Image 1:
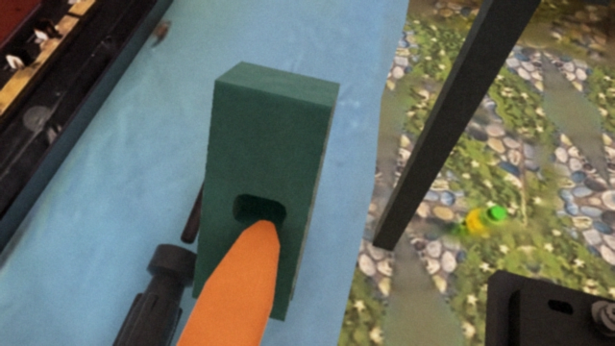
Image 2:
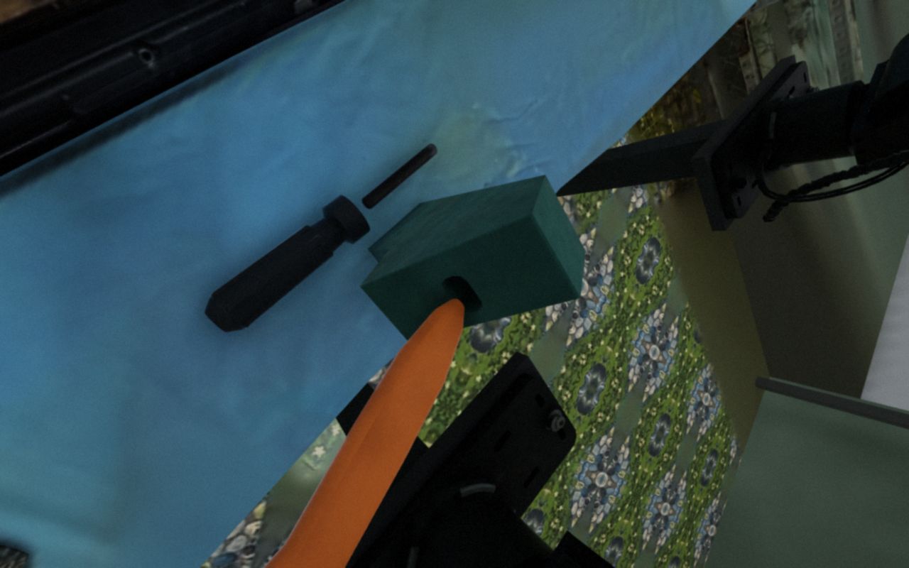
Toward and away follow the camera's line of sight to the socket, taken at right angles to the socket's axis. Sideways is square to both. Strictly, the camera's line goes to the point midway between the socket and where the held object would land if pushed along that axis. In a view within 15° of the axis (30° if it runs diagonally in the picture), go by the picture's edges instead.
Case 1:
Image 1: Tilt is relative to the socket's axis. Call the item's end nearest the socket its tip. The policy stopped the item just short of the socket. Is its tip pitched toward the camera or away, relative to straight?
Its tip is pitched toward the camera.
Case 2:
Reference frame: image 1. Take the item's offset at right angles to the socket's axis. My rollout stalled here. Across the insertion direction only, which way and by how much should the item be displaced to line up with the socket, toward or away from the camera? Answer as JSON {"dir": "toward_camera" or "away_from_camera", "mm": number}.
{"dir": "toward_camera", "mm": 3.3}
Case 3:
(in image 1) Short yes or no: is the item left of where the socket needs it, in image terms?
No
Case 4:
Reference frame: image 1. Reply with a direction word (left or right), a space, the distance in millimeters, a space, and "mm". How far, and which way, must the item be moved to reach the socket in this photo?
left 3.6 mm
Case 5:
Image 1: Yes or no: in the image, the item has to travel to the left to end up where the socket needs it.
Yes
